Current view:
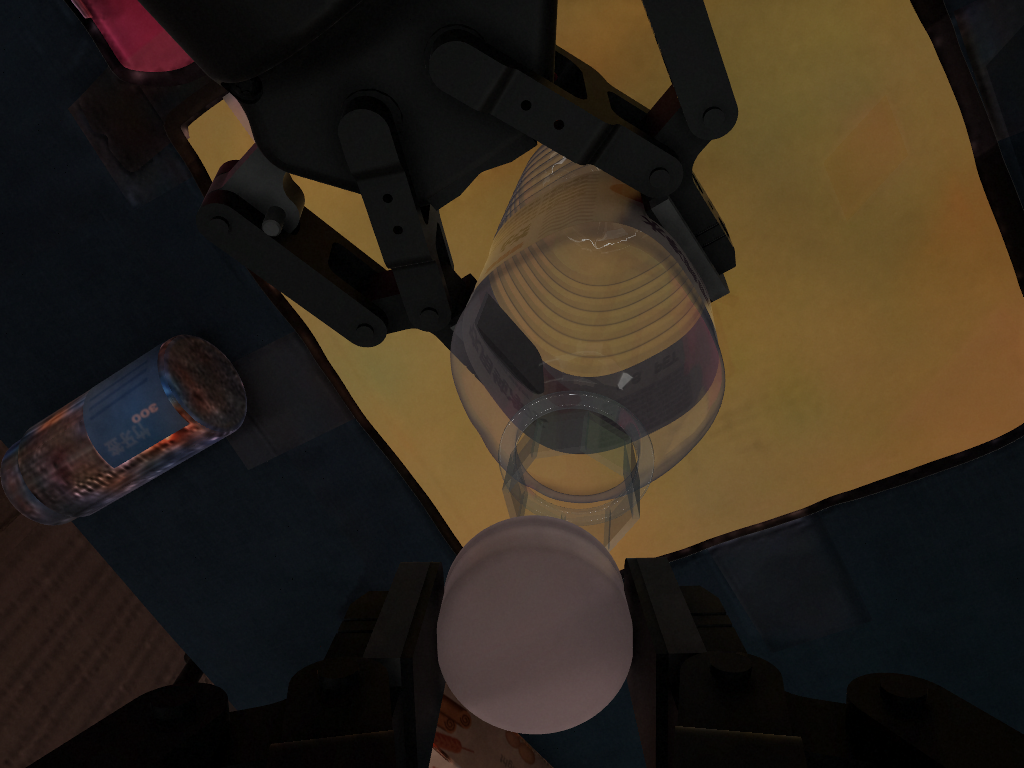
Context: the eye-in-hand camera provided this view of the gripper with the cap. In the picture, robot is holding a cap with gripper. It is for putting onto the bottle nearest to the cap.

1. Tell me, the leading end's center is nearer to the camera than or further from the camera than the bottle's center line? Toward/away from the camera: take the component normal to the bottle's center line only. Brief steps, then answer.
Leading end at [534, 602], bottle at [570, 504]
Gap along the axis ≈ 19.9 mm
Pushed straight on, it lands at [545, 534]
Its miss has a component of 33.5 px further from the camera
Scale that way ≈ 4.24 px/mm
Offset = 33.5 / 4.24 = 7.9 mm
So: Further
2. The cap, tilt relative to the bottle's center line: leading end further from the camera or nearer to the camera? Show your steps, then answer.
Leading end at [534, 602]
10 mm back along its center line: [534, 626]
If it were straight, that would be at [527, 642]
The difference has a component of 14.0 px nearer to the camera
At about 4.57 px/mm, that's 14.0 / 4.57 = 3.1 mm
Its tail end leans asin(3.1 / 10) = 18° that way, so its leading end points further from the camera
So: Further
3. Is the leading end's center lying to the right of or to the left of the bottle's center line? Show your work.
Leading end at [534, 602], bottle at [570, 504]
Gap along the axis ≈ 19.9 mm
Pushed straight on, it lands at [545, 534]
Its miss has a component of 20.9 px to the left
Scale that way ≈ 5.2 px/mm
Offset = 20.9 / 5.2 = 4.0 mm
So: Left
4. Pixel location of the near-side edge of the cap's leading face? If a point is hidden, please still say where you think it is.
[544, 515]
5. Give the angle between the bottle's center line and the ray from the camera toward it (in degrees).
35°
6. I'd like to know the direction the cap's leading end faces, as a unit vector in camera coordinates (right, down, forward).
[0.02, -0.18, 0.98]
